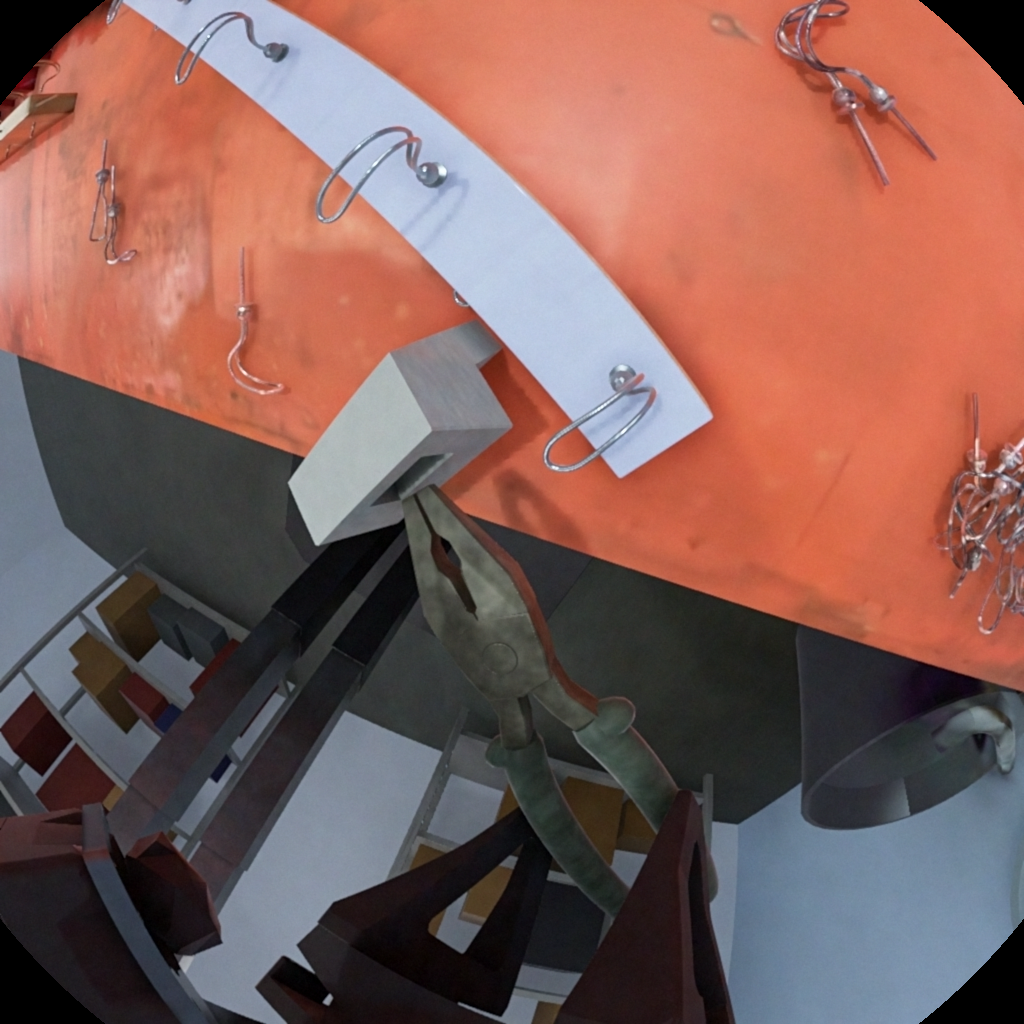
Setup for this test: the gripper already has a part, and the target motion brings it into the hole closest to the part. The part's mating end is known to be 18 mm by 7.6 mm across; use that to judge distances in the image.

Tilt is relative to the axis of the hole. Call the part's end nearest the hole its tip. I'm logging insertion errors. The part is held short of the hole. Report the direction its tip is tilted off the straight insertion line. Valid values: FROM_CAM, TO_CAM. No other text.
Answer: TO_CAM
